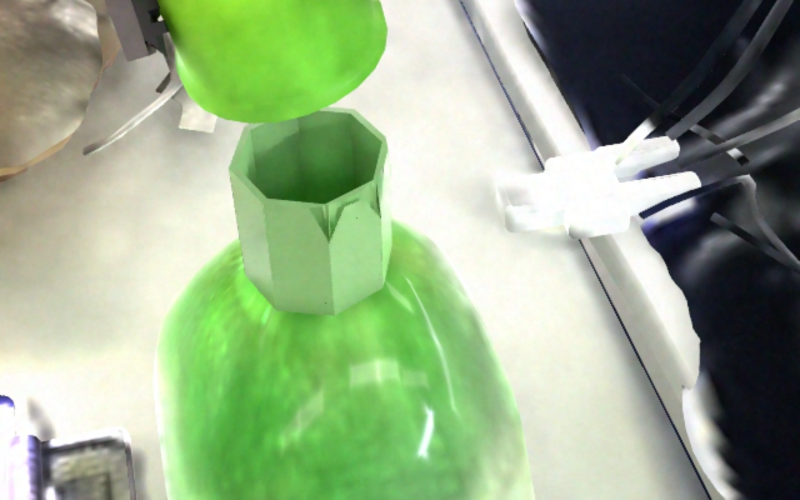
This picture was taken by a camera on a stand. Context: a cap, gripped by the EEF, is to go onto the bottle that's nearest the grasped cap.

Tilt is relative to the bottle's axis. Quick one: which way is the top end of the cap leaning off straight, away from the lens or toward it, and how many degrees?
Toward the lens, 4°
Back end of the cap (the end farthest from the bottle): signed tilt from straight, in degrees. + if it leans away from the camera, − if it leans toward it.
-4°
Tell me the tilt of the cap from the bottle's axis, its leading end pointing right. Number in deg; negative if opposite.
8
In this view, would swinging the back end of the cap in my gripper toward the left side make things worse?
Yes
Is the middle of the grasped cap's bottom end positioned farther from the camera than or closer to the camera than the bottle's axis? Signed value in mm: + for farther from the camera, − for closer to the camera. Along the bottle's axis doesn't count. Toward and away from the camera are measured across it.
-0.7
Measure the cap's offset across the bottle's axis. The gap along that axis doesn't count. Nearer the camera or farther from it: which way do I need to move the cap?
Farther from it.
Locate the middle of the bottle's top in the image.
(310,154)
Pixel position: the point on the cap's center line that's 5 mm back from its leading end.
(276,27)
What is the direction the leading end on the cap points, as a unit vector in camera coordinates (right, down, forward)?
[0.15, 0.62, 0.77]
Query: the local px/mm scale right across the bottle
5.3
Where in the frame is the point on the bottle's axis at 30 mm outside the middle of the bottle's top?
(297,22)
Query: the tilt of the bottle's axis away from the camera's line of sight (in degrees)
49°
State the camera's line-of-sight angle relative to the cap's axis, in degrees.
50°
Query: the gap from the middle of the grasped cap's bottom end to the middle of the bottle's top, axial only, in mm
25.1 mm
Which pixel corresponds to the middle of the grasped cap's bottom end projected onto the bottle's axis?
(299,45)
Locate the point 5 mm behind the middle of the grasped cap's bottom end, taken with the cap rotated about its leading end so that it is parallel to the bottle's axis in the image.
(280,25)
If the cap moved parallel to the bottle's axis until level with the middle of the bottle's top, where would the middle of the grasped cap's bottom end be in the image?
(295,157)
